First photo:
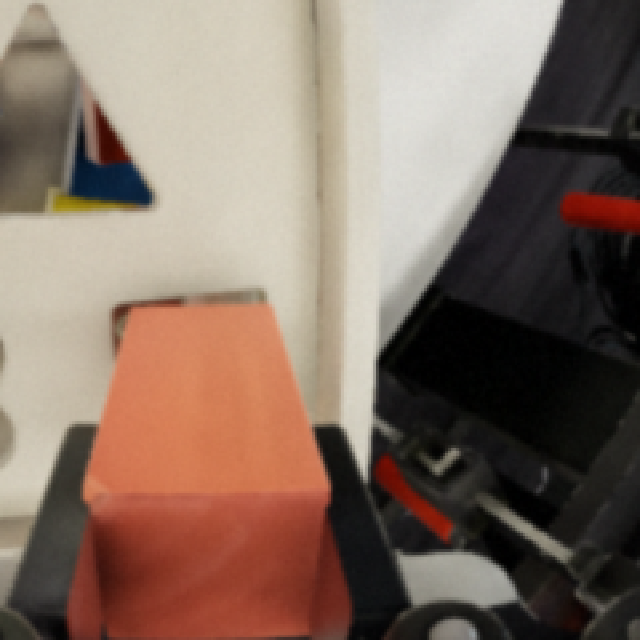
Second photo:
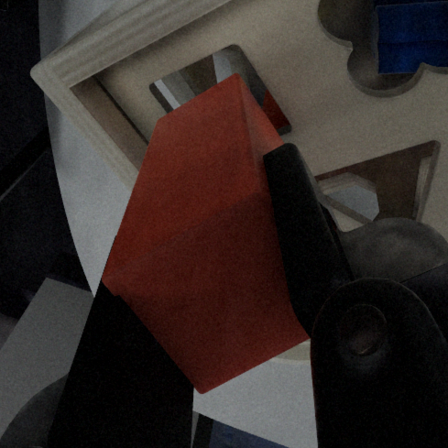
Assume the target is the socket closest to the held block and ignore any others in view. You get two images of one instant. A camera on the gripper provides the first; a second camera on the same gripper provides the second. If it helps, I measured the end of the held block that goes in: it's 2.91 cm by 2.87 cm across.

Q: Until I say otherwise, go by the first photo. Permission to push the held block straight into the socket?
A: Not yet. Tilt the held block's rear end 17° right and 5° up in the image, pivoting on its leading end. Move the held block 4 mm down in the image. Then guide it straight in.

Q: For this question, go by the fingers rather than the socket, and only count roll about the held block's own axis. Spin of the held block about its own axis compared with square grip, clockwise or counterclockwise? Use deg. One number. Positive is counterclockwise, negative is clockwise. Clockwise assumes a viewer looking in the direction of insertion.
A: 2
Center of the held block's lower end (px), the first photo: (203, 366)
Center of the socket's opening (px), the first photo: (193, 370)
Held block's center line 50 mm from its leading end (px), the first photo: (209, 528)
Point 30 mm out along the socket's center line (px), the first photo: (244, 430)
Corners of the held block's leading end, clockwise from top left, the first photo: (129, 305), (272, 299), (271, 421), (139, 425)
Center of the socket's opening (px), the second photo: (219, 108)
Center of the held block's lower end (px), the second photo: (222, 132)
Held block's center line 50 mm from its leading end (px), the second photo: (224, 255)
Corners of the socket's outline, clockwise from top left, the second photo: (146, 86), (236, 41), (294, 130), (205, 163)
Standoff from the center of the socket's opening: 8 mm
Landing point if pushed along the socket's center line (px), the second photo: (227, 117)
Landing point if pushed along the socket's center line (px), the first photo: (192, 354)

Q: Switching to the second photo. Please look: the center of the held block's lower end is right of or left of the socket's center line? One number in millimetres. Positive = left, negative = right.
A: -3

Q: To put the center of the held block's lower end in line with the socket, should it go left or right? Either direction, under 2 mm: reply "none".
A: Left
